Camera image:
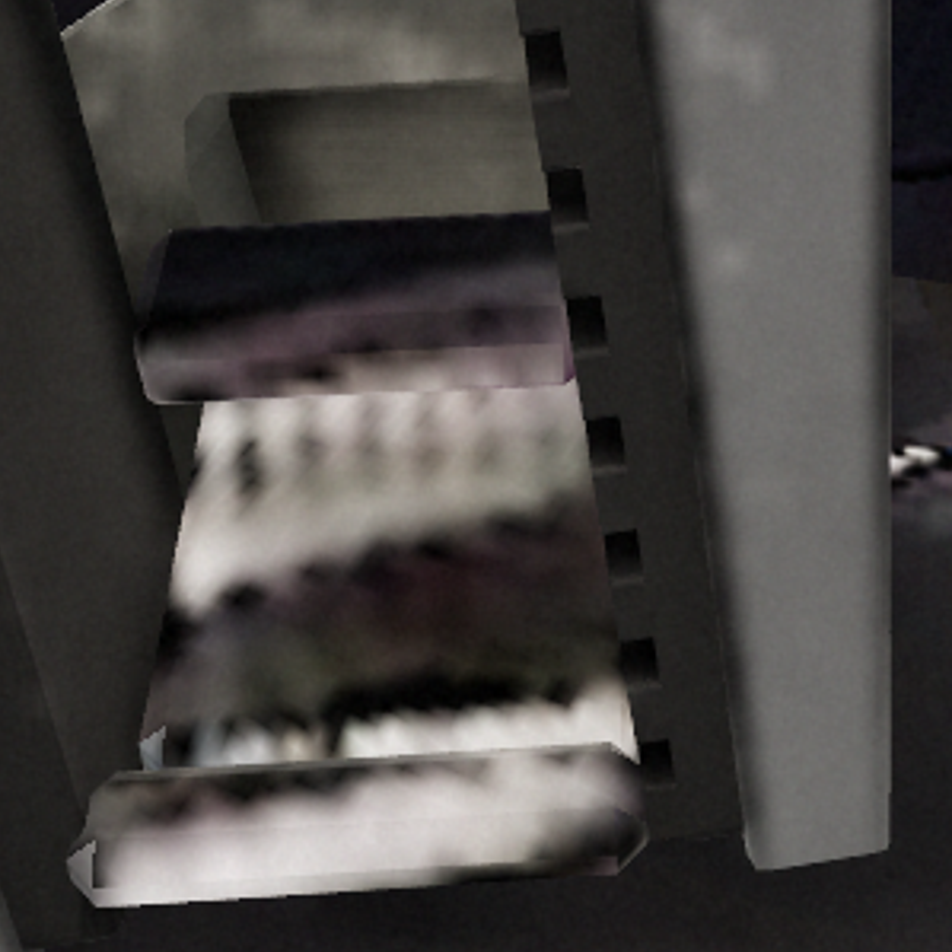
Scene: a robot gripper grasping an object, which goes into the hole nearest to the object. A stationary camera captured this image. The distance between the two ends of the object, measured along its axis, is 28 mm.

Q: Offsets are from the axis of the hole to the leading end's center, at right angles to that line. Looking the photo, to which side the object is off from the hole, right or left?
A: Left
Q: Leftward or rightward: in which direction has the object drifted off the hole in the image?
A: Leftward
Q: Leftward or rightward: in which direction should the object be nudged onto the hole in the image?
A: Rightward
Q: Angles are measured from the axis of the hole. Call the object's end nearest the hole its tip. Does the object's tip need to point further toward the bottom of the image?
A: Yes
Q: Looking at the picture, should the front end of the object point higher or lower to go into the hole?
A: lower
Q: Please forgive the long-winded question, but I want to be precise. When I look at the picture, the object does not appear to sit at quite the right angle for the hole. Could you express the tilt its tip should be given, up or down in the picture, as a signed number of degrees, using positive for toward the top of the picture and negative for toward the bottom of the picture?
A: -23.6°
